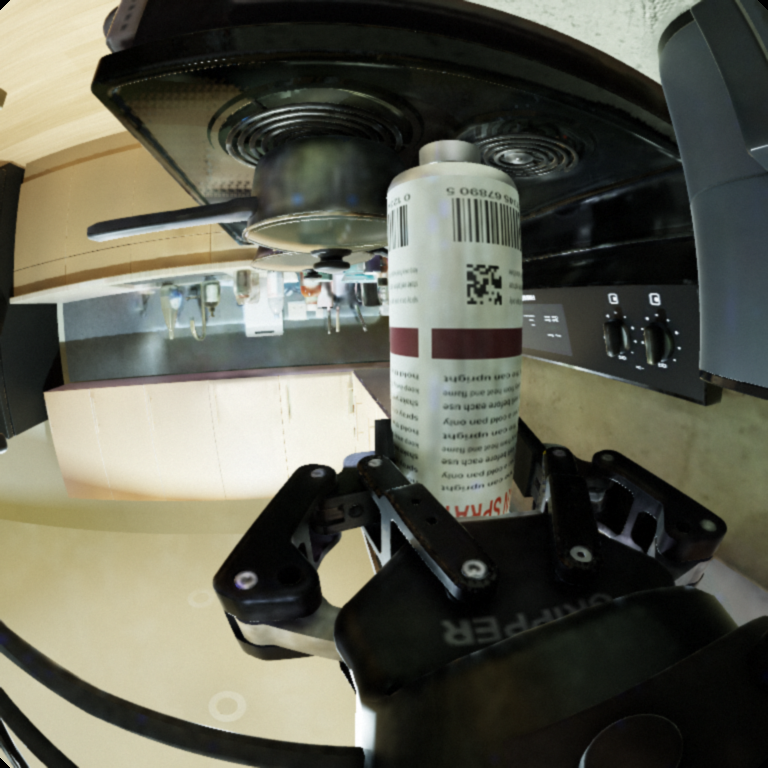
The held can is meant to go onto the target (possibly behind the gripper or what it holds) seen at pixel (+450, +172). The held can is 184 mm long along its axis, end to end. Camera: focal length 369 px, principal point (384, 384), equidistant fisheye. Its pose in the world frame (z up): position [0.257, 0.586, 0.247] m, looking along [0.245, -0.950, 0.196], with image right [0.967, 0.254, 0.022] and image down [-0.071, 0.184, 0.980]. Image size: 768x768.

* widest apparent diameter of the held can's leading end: 124 px
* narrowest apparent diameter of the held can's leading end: 41 px
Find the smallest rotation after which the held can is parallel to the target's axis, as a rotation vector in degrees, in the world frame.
[0, 0, 0]
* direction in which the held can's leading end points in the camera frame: [-0.02, -0.98, -0.19]
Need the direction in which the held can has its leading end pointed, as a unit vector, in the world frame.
[0.00, 0.00, -1.00]
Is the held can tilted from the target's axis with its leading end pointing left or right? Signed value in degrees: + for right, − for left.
0.0
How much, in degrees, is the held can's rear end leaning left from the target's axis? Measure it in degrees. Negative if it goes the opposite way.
0.0
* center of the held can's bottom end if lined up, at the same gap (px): (451, 187)
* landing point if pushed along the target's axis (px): (451, 168)
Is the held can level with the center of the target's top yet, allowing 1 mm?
no
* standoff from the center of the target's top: 7.0 mm
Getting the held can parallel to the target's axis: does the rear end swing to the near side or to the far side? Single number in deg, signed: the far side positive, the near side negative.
0.1
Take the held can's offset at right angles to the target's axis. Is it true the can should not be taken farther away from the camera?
No
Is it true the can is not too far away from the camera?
Yes
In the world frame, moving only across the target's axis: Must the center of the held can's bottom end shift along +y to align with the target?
no
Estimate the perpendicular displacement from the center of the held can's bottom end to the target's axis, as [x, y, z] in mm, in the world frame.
[1.7, -4.1, 0.0]
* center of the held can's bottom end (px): (452, 184)
